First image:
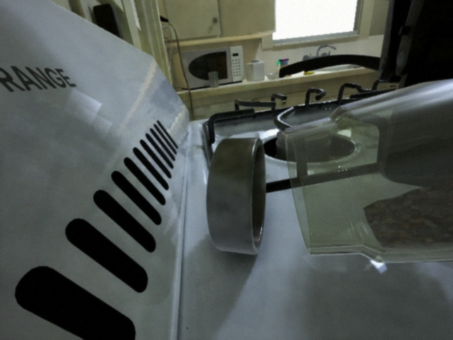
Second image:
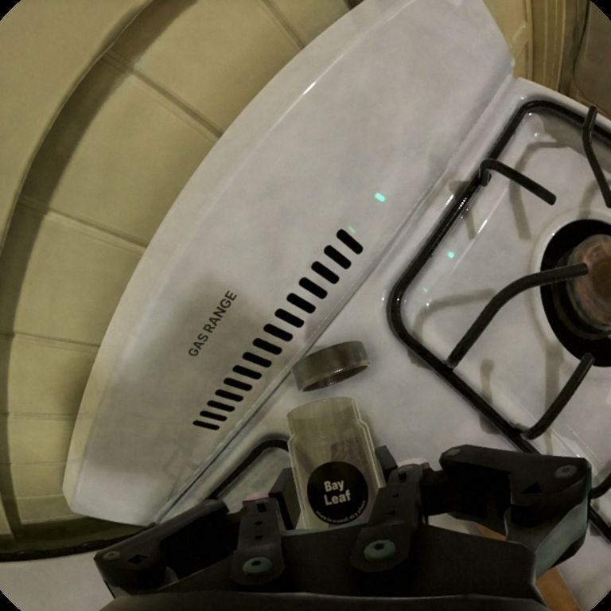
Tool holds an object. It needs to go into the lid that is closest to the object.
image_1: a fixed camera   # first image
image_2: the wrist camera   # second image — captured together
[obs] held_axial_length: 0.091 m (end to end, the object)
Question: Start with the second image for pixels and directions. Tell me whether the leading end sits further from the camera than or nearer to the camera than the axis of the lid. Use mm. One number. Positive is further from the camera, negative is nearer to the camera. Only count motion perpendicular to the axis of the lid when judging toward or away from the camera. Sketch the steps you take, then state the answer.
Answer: The second image: leading end at (321, 409), lid at (335, 379)
The first image: leading end at (298, 189), lid at (260, 194)
Let g be the gap along the axis, d the offset away from the second image's camera, and s the offset to the right in the second image
s ≈ -12.8 mm
In the second image it looks 12.6 mm out along the axis: 0.99 g + 0.12 d = 12.6
In the first image it looks -2.1 mm across the axis (down is positive): 0.99 d - 0.13 s = -2.1
Solving: g = 13.2 mm, d = -3.8 mm
Answer: -3.8
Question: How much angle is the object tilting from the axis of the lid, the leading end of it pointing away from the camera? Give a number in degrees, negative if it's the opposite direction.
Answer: 12
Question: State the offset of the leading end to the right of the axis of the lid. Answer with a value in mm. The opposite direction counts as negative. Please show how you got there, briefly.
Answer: Leading end at (321, 409), lid at (335, 379)
Gap along the axis ≈ 13.3 mm
Pushed straight in, it lands at (313, 386)
Its miss has a component of 23.2 px to the left
Scale that way ≈ 1.82 px/mm
Offset = 23.2 / 1.82 = 12.7 mm
Answer: -12.7
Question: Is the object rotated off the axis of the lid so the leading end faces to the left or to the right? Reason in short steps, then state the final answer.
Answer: Leading end at (321, 409)
50 mm back along its center line: (343, 499)
If it were straight, that would be at (352, 493)
The difference has a component of 9.9 px to the left
At about 1.97 px/mm, that's 9.9 / 1.97 = 5.0 mm
Its back end leans asin(5.0 / 50) = 6° that way, so its leading end points to the right
Answer: Right
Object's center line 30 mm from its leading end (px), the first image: (419, 170)
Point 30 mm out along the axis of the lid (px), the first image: (347, 198)
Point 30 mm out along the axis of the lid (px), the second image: (354, 429)
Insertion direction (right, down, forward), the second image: [-0.33, -0.86, 0.39]
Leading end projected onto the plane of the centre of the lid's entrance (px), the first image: (255, 187)
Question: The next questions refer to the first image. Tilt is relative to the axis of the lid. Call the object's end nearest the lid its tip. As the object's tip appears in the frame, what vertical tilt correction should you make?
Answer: Tip tilted up
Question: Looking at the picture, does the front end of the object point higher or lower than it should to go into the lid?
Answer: lower
